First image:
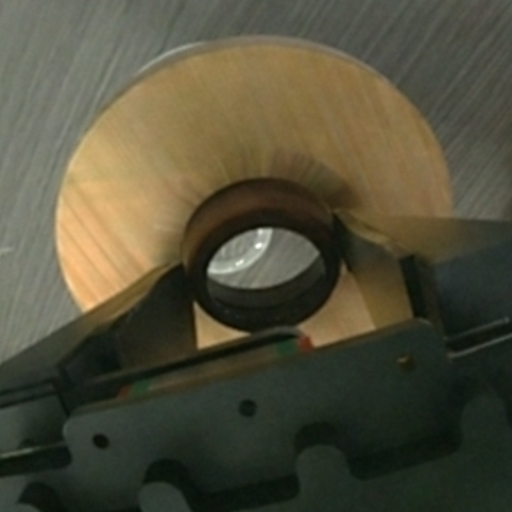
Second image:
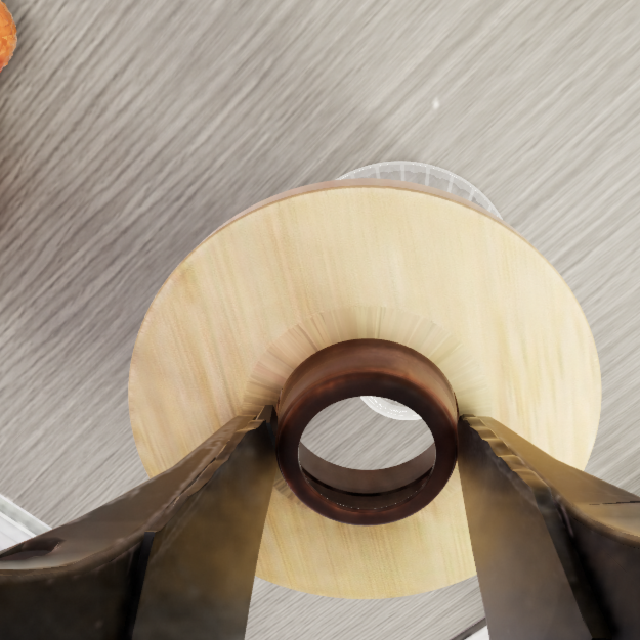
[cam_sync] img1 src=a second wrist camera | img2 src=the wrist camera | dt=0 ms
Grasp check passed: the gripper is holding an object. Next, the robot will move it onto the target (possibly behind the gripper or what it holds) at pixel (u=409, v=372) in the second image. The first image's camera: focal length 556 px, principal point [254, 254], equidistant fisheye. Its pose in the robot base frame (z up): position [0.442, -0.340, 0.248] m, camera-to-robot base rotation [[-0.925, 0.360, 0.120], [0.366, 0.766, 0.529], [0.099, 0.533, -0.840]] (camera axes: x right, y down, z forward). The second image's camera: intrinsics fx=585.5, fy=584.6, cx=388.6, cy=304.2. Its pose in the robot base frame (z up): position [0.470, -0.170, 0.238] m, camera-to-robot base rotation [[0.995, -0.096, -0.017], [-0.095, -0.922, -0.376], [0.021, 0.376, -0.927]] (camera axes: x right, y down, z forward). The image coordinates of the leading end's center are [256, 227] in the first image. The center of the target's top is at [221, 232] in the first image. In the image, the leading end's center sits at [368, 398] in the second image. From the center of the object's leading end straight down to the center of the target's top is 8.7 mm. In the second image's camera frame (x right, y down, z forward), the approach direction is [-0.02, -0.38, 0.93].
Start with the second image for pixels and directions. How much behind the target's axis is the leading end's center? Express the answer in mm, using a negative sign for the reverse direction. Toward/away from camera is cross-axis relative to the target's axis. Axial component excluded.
2.6
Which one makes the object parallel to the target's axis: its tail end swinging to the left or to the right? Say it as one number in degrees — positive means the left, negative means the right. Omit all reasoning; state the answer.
0
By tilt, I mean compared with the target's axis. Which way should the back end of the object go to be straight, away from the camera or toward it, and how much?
Away from the camera, 2 degrees.
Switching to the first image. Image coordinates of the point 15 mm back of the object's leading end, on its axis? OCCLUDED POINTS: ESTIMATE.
[261, 254]
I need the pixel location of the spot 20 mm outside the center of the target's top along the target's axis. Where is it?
[224, 265]
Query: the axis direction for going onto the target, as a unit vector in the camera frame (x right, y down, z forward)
[-0.10, -0.53, 0.84]
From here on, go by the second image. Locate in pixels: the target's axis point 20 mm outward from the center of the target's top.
[413, 410]
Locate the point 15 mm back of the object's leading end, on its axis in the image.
[367, 428]
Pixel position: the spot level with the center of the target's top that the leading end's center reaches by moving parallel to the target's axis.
[368, 382]
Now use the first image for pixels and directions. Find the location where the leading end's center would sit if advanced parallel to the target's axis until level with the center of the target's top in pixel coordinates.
[253, 214]
